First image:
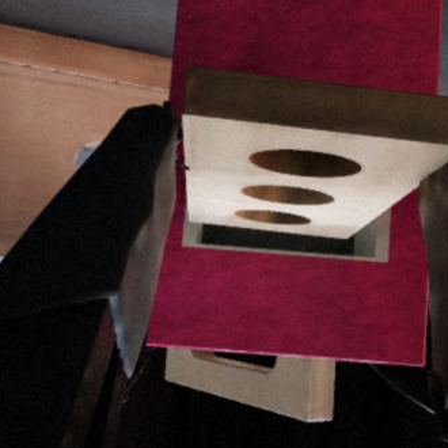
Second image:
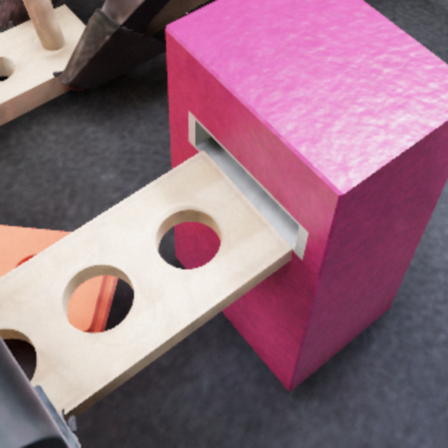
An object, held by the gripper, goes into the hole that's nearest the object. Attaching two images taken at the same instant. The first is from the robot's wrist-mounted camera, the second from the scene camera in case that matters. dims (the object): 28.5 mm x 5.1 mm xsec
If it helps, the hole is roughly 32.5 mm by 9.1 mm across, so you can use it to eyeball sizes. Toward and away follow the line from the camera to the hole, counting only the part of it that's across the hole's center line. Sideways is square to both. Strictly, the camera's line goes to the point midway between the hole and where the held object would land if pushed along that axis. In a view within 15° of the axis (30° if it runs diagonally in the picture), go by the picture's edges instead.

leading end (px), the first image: (269, 216)
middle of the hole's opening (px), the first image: (287, 225)
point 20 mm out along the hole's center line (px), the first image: (296, 217)
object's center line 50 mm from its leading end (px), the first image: (304, 151)
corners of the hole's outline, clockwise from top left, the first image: (200, 193), (377, 207), (374, 257), (195, 243)
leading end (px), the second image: (246, 202)
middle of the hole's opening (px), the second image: (243, 183)
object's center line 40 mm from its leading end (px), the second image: (72, 321)
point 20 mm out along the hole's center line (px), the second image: (162, 235)
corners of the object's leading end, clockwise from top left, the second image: (204, 148), (292, 248), (291, 260), (205, 161)
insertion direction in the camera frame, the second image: [0.77, -0.46, 0.44]
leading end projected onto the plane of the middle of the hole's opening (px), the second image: (254, 197)
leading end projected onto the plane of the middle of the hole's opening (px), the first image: (268, 217)
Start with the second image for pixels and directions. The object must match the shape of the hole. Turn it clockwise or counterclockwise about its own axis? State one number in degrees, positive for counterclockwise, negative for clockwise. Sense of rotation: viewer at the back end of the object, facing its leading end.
+2
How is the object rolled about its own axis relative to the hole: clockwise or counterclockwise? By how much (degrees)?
clockwise, 2°
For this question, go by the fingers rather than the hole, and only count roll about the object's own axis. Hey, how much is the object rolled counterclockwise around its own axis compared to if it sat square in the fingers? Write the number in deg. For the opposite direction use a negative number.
-2
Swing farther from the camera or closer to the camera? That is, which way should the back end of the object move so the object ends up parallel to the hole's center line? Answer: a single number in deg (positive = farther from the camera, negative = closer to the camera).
-5
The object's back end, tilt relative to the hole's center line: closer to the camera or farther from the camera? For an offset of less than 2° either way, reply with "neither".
farther
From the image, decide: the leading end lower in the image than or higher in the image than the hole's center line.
lower
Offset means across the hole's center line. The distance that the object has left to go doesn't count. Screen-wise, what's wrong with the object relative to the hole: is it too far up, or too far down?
It's too far down on the screen.
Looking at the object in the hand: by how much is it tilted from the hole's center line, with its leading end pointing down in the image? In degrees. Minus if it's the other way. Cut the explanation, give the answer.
-1
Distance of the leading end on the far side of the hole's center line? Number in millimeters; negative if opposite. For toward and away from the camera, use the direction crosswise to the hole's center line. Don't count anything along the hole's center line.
-0.4
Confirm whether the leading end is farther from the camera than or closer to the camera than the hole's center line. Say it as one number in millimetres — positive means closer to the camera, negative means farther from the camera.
+0.4
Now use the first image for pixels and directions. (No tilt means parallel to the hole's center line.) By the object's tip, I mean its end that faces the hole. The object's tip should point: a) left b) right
b
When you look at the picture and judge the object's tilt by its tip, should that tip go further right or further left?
The tip should go further right.
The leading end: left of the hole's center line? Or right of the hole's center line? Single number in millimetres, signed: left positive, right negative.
+3.4
